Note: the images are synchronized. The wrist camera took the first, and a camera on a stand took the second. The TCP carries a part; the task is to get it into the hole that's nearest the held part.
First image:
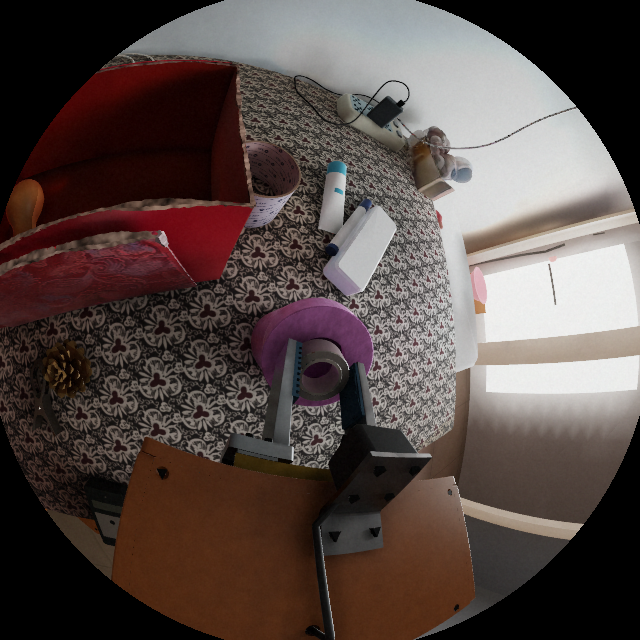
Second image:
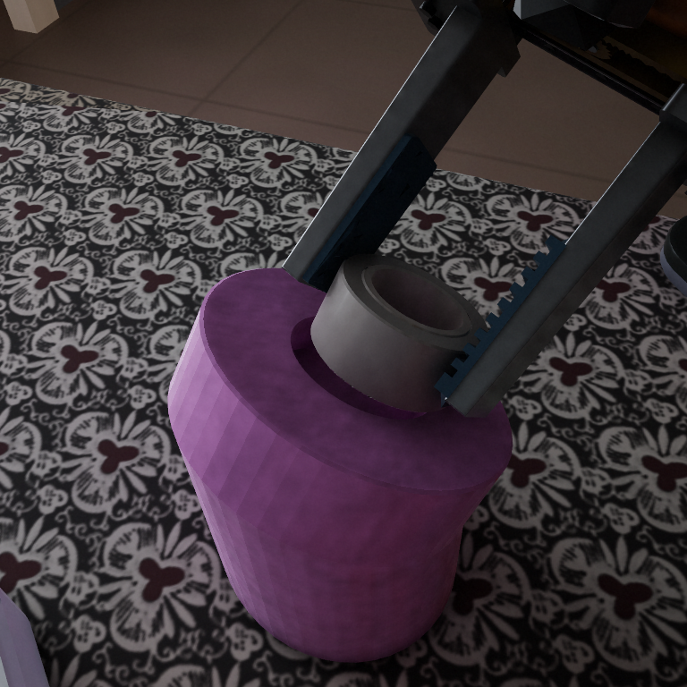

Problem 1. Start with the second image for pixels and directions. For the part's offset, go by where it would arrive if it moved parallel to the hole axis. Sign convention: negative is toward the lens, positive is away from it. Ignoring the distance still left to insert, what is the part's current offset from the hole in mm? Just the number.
-1.2

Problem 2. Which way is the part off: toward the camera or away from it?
Toward the camera, 1.2 mm.

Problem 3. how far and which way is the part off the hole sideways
3.6 mm right
